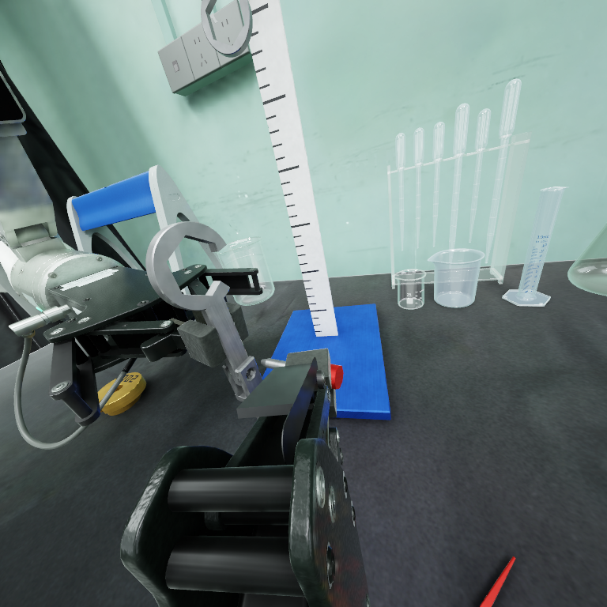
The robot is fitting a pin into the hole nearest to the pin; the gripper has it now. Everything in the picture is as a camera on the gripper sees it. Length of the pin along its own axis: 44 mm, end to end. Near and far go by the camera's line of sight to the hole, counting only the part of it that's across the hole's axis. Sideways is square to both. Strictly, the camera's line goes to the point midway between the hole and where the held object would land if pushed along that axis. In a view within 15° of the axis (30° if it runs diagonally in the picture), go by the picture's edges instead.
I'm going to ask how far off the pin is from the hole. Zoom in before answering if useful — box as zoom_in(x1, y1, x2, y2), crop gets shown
zoom_in(210, 300, 310, 400)
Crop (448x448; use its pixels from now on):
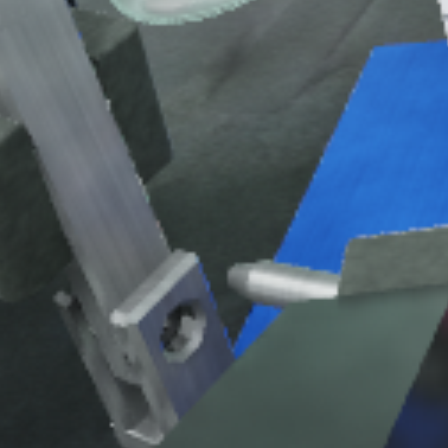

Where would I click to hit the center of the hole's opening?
(183, 329)

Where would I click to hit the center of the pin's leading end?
(232, 276)

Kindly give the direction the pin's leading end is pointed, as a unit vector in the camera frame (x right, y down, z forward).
[-0.86, -0.03, 0.50]

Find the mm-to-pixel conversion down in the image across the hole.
9.3

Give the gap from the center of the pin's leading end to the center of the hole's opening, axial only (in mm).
2.0

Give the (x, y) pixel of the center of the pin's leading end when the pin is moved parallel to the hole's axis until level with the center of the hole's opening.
(220, 272)

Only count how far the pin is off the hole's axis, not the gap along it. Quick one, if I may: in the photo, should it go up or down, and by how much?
Down, 7.3 mm

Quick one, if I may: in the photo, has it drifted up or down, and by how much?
Up, 7.3 mm

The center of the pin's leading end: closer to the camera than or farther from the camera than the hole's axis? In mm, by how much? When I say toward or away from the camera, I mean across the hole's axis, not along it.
2.8 mm farther
